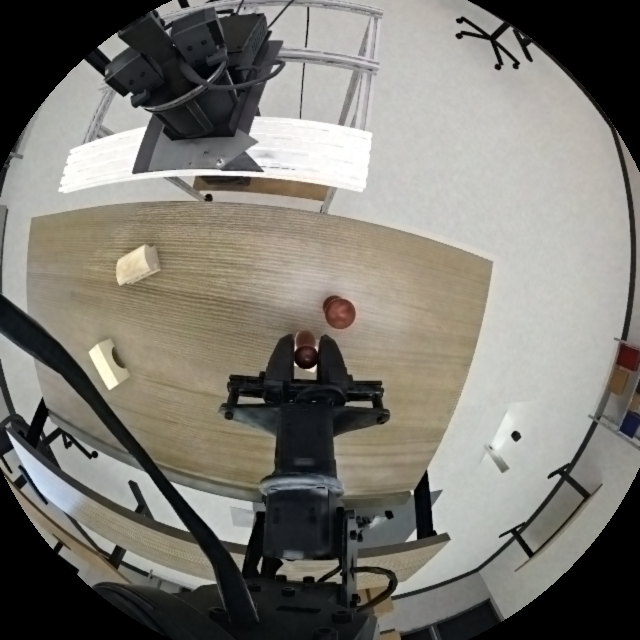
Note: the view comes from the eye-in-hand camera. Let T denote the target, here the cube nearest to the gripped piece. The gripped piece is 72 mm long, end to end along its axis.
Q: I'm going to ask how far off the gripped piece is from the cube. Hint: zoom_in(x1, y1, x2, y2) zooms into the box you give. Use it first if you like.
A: zoom_in(240, 280, 370, 410)
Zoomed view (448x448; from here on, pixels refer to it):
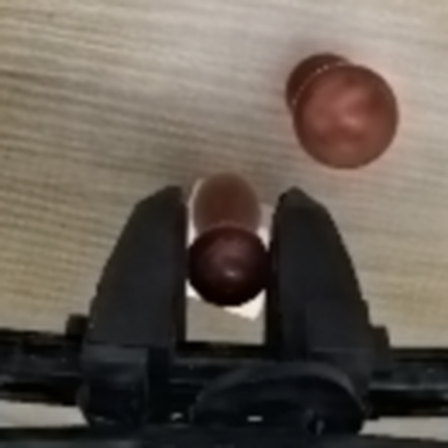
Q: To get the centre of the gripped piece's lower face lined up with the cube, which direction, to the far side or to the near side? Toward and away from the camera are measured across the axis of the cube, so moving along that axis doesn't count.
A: far side
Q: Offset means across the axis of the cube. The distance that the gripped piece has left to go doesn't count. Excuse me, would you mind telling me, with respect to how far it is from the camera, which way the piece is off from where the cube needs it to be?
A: Too near the camera
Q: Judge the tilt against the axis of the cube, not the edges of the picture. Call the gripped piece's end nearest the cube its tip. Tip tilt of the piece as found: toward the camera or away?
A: As found, the tip is tilted 3° away from the camera.
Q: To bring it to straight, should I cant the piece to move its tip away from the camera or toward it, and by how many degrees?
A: Tip toward the camera, 3°
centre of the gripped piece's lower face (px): [226, 198]
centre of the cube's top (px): [227, 263]
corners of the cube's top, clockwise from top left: [199, 202], [293, 239], [255, 321], [163, 287]
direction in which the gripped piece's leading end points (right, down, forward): [-0.06, -0.15, 0.99]
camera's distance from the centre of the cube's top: 24.7 cm
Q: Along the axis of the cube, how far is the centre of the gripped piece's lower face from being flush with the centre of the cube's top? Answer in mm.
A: Can't tell exactly from this far: about 0 to 9 mm. A closer look would settle it.
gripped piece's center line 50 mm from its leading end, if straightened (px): [229, 257]
